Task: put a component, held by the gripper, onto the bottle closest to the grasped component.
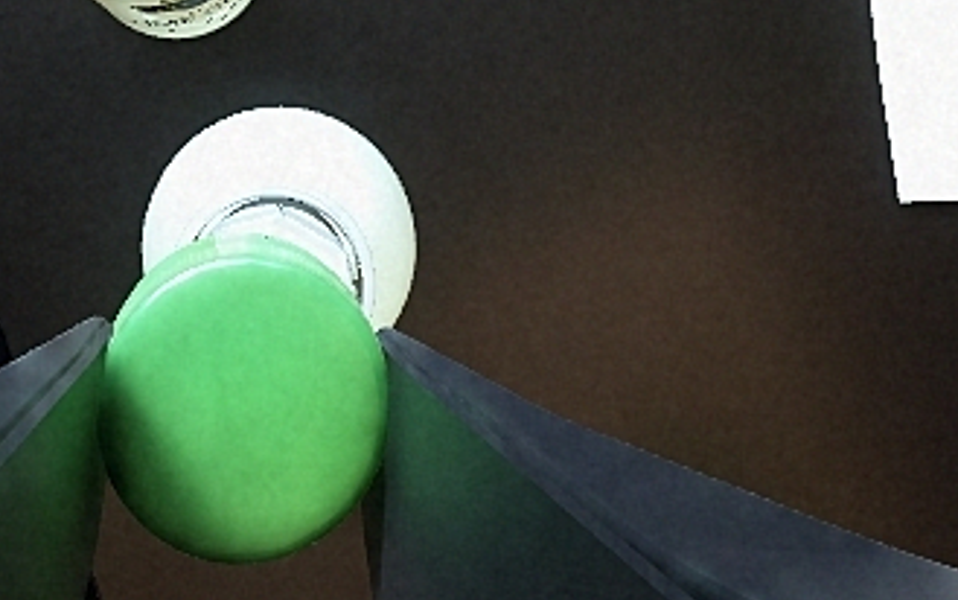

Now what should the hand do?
Swing the component's back end 5° left, pivoting on its leading end. Shift the component 2.5 mm right and 3.7 mm up in the image. Then push it straight on.
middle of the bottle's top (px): (268, 307)
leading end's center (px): (239, 364)
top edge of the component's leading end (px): (241, 231)
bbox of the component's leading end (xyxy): [108, 232, 367, 501]
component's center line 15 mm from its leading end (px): (245, 403)
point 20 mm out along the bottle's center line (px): (262, 342)
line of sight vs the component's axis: 12°
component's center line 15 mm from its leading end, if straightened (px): (230, 402)
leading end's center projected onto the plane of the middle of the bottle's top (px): (245, 342)
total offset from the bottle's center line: 4.4 mm
